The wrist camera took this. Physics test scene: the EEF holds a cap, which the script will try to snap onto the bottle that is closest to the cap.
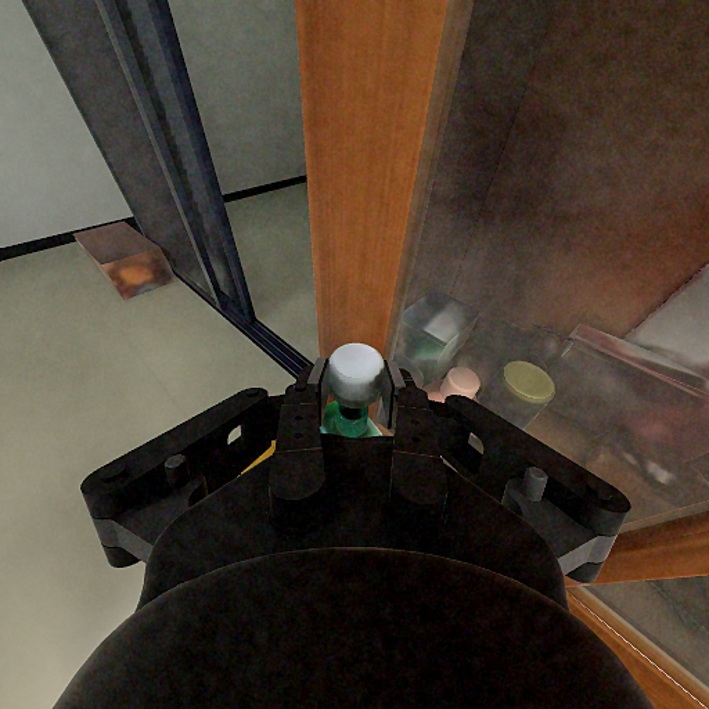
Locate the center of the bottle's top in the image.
x=352, y=408
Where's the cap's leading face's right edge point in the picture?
x=380, y=388
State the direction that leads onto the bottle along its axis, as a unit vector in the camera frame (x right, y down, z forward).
[-0.05, 0.67, 0.74]
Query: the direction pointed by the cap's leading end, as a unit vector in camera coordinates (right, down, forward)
[-0.03, 0.69, 0.72]
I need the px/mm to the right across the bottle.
1.5
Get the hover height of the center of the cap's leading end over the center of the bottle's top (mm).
28 mm
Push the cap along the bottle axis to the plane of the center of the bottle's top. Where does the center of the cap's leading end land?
x=353, y=411
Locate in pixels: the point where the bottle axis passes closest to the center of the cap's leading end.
x=354, y=383
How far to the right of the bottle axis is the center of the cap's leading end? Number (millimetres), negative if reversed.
0
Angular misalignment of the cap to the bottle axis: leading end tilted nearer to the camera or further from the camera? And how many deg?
nearer, 2°
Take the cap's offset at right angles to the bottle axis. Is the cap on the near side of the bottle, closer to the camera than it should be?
Yes
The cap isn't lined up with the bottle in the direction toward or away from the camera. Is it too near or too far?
Too near
